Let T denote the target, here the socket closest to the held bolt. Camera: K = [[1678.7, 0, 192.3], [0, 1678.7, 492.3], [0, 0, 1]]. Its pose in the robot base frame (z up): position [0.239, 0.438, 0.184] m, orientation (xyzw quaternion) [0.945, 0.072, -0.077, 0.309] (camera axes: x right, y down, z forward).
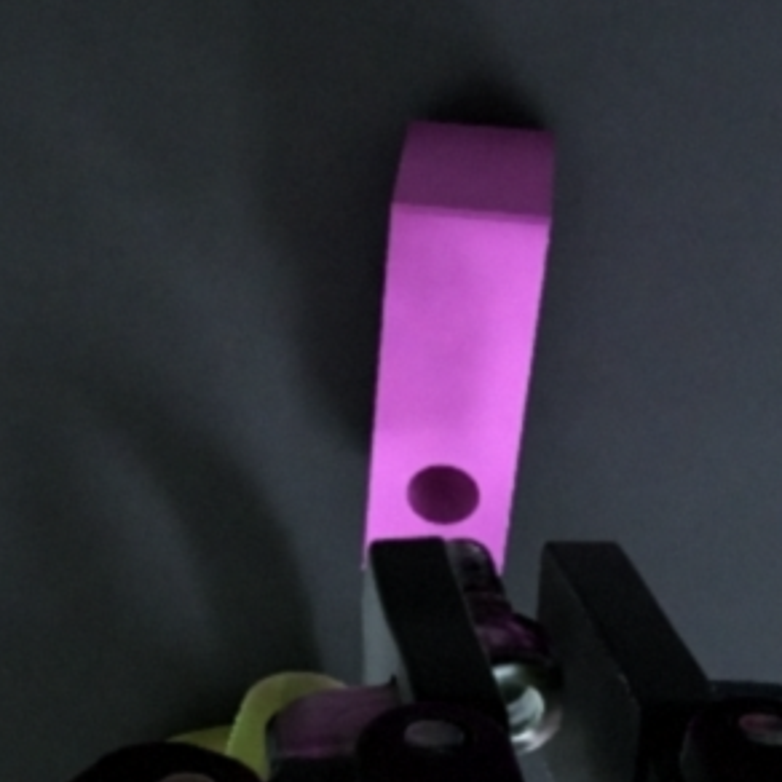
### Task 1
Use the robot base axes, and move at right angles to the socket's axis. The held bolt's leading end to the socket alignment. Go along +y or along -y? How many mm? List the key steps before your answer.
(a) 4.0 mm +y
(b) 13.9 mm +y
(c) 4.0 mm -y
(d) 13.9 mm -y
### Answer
Move right ≈ -2.5 mm, along [1.00, 0.09, 0.00]
Move to the far side ≈ 3.8 mm, along [0.09, -1.00, 0.00]
y: -2.5 × 0.09 + 3.8 × -1.0 = -4.0 mm
So: c
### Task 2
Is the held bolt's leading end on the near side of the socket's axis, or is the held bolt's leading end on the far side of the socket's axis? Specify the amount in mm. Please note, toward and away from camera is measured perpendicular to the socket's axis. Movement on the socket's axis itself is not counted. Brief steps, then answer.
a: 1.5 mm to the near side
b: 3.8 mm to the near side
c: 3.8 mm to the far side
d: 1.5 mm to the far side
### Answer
Leading end at (457, 568), socket at (442, 495)
Gap along the axis ≈ 18.5 mm
Pushed straight in, it lands at (467, 470)
Its miss has a component of 26.8 px to the near side
Scale that way ≈ 7.06 px/mm
Offset = 26.8 / 7.06 = 3.8 mm
So: b
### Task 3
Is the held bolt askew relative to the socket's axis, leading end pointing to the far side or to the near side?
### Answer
far side
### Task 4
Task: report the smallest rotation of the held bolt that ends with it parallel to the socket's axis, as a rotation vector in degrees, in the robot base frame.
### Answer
[6, -14, 0]
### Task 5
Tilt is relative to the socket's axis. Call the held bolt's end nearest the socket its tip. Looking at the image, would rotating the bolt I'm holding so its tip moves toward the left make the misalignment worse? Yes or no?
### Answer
Yes
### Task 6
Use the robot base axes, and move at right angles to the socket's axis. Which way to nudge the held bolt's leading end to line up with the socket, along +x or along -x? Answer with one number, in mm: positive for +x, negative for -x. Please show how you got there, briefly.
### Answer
Move right ≈ -2.5 mm, along [1.00, 0.09, 0.00]
Move to the far side ≈ 3.8 mm, along [0.09, -1.00, 0.00]
x: -2.5 × 1.0 + 3.8 × 0.09 = -2.2 mm
So: -2.2
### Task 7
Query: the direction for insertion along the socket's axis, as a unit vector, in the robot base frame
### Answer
[0.00, 0.00, -1.00]
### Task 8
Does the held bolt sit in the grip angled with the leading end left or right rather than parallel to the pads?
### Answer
left
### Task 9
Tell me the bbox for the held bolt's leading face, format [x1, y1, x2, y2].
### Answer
[420, 537, 493, 599]
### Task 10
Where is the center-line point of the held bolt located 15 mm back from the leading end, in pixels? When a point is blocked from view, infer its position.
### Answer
(486, 652)
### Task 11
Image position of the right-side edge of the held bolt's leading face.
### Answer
(493, 567)
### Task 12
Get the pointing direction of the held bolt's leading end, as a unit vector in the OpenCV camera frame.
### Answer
[-0.06, -0.52, 0.85]
